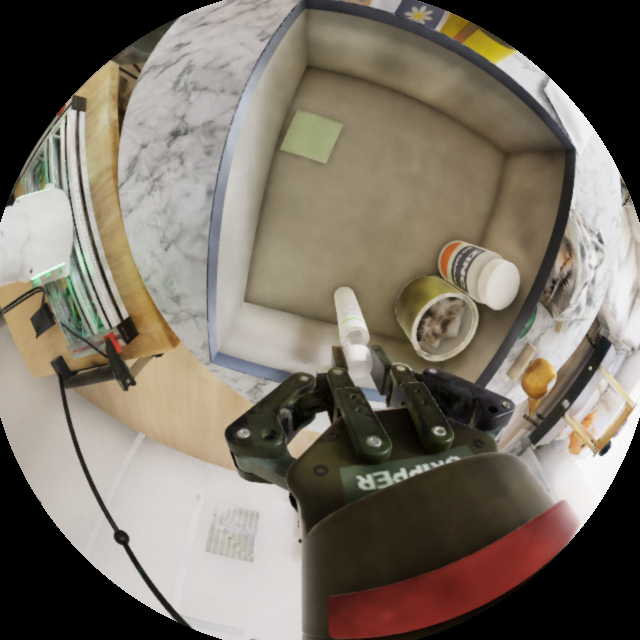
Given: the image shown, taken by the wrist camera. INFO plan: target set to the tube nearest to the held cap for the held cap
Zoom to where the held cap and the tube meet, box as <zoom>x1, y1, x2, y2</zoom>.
<zoom>310, 290, 410, 390</zoom>
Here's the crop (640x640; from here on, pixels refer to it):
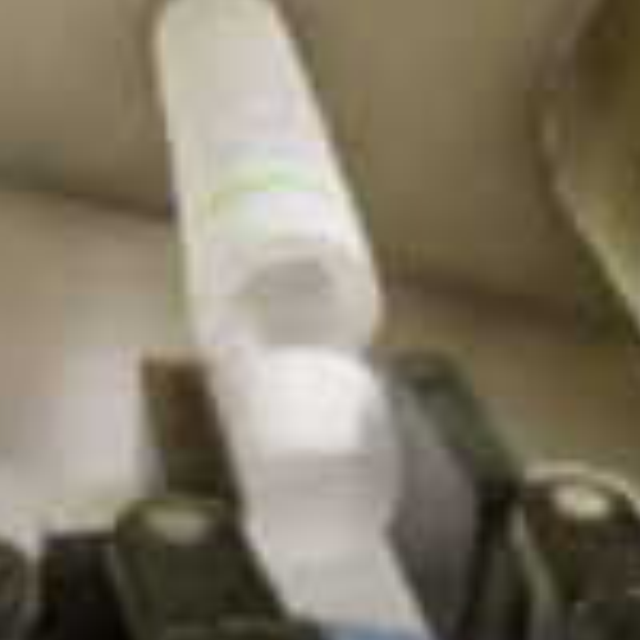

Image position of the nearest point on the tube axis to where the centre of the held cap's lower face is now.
(305, 380)

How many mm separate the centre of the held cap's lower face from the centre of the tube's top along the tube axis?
15 mm

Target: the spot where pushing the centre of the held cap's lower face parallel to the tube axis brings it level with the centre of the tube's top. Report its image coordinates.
(270, 347)

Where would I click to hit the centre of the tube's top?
(288, 312)

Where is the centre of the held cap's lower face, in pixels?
(286, 416)

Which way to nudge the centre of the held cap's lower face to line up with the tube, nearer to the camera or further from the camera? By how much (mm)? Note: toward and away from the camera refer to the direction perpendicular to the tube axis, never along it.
Nearer, 4 mm

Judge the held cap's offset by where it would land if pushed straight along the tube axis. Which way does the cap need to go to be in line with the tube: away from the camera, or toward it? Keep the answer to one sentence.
It needs to go toward the camera.

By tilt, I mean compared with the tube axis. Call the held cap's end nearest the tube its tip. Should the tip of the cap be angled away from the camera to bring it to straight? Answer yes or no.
yes

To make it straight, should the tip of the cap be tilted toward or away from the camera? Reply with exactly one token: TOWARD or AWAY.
AWAY
